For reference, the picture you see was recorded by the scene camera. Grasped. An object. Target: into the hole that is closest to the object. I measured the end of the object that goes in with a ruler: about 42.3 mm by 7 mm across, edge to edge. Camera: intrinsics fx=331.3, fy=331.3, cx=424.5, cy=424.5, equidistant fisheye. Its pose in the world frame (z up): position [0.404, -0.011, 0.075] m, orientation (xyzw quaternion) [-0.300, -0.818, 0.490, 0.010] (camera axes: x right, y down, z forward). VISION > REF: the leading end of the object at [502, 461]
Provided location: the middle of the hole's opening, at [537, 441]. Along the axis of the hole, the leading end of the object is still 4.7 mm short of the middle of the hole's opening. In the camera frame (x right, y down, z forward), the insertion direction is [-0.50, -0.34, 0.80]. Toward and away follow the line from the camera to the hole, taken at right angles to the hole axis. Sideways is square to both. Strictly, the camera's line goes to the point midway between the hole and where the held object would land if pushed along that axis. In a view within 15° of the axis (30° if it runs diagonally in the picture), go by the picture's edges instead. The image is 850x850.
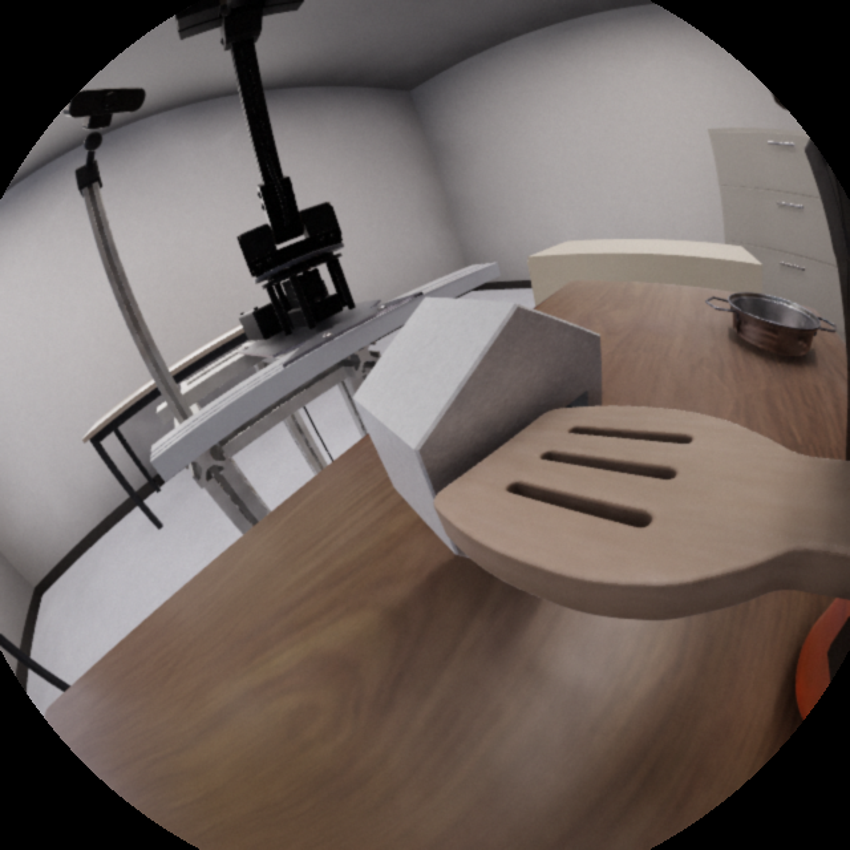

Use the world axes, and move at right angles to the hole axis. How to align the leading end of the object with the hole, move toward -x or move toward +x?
-x

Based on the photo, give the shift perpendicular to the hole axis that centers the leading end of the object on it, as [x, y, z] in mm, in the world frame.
[-15.0, 0.0, -6.7]

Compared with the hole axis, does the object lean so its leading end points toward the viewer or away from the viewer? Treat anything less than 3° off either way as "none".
away

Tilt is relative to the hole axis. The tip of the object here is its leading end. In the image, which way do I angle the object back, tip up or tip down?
Tip up

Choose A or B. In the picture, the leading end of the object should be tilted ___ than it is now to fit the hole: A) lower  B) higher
B

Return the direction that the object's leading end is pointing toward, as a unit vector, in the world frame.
[0.13, -0.96, -0.25]

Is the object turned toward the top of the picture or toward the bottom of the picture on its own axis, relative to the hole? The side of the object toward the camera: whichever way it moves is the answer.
up

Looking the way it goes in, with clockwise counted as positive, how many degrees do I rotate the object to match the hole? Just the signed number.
-3.8

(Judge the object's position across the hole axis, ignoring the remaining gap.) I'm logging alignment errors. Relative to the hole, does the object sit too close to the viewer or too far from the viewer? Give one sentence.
It sits too close to the viewer.

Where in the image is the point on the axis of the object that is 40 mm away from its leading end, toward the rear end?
[703, 500]

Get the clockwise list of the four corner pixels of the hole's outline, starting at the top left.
[466, 478], [587, 389], [588, 414], [473, 503]

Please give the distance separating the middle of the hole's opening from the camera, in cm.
8.3 cm

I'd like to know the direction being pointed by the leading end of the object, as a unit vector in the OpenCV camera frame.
[-0.52, -0.06, 0.85]

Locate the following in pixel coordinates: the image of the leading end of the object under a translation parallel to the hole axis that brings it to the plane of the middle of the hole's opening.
[488, 452]

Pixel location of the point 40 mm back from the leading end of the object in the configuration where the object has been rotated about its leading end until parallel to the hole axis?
[677, 573]
